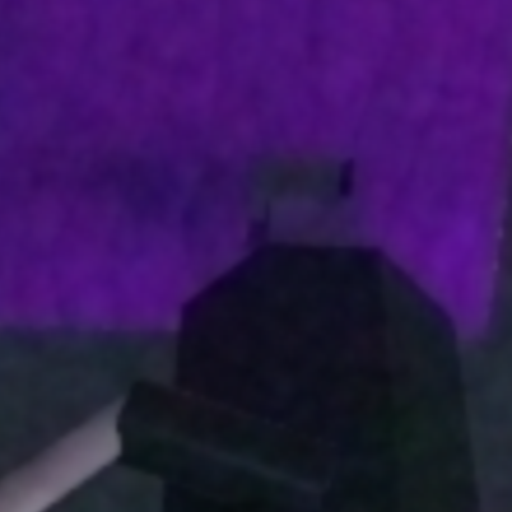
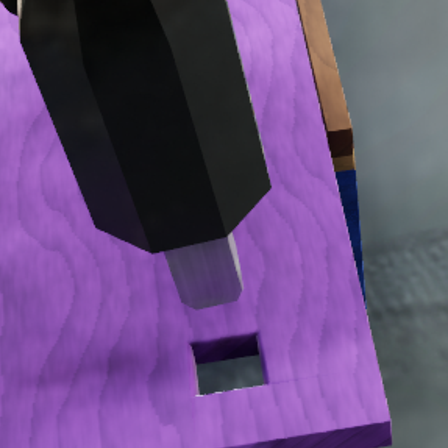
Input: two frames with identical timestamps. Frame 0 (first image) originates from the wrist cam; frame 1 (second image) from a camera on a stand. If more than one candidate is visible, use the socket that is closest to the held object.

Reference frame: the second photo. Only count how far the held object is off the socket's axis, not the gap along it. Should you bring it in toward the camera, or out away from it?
In toward the camera
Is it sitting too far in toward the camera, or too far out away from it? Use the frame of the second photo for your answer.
Too far out away from it
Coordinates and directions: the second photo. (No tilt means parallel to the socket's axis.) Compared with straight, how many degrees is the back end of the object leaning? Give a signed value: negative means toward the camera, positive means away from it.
-3.0°
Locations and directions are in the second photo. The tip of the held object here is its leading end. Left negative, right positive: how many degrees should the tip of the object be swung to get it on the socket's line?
-4.4°
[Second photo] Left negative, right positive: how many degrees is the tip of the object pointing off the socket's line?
4.4°
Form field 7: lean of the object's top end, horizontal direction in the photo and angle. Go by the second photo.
Left, 4.4°
